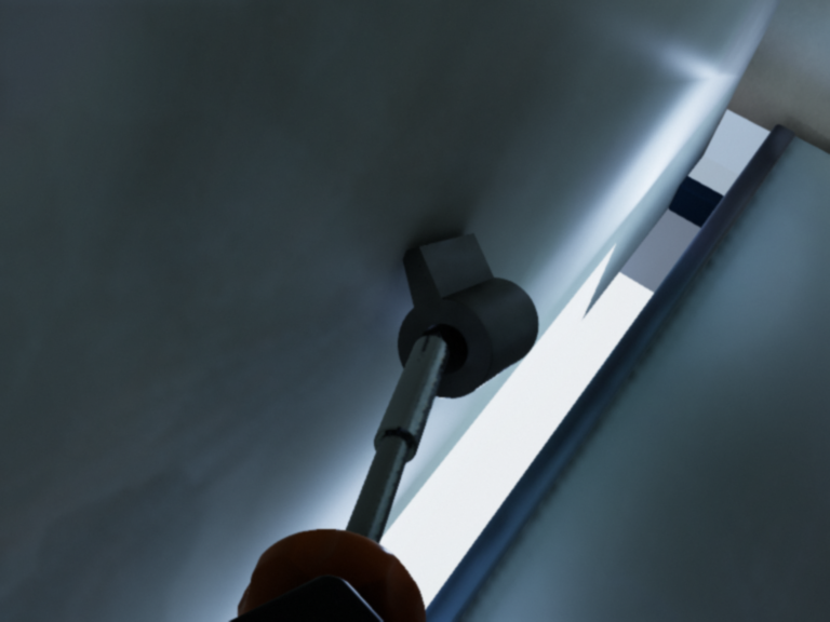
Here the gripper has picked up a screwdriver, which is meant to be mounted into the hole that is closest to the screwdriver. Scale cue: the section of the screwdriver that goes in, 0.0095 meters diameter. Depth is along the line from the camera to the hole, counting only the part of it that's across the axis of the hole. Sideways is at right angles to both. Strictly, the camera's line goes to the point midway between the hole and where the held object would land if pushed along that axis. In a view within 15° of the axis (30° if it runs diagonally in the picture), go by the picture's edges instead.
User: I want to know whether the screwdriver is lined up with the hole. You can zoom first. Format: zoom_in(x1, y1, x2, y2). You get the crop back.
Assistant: zoom_in(370, 240, 510, 380)
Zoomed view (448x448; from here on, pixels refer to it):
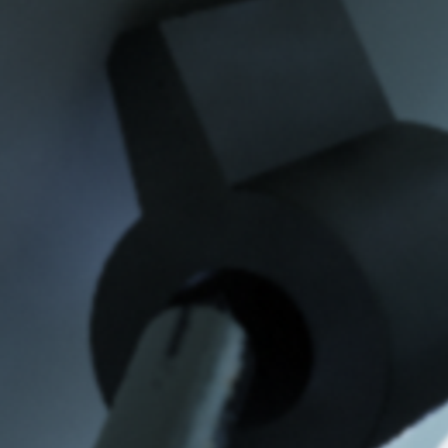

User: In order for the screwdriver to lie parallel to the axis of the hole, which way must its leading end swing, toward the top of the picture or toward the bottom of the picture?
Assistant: Down

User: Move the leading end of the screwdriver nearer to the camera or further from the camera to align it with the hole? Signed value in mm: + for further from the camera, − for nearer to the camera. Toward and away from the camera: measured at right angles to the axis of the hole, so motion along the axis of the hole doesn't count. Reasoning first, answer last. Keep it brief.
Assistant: Leading end at [219, 299], hole at [235, 349]
Gap along the axis ≈ 3.4 mm
Pushed straight in, it lands at [235, 291]
Its miss has a component of 25.5 px nearer to the camera
Scale that way ≈ 10.65 px/mm
Offset = 25.5 / 10.65 = 2.4 mm
Final answer: +2.4

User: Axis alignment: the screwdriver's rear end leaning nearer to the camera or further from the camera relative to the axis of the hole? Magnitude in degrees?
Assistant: Nearer, 7°

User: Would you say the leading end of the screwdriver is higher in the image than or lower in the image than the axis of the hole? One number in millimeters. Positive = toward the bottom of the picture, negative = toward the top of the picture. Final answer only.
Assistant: -4.3

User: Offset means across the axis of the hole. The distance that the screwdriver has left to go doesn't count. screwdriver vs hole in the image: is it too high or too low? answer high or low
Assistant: high

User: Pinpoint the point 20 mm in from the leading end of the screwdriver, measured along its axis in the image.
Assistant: [180, 406]

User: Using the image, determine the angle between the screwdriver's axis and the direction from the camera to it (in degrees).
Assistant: 26°

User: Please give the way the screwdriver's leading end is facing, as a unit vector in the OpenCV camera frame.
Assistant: [0.17, -0.39, 0.90]

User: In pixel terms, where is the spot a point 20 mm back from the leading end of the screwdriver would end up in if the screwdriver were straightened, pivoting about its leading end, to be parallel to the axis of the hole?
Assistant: [116, 347]
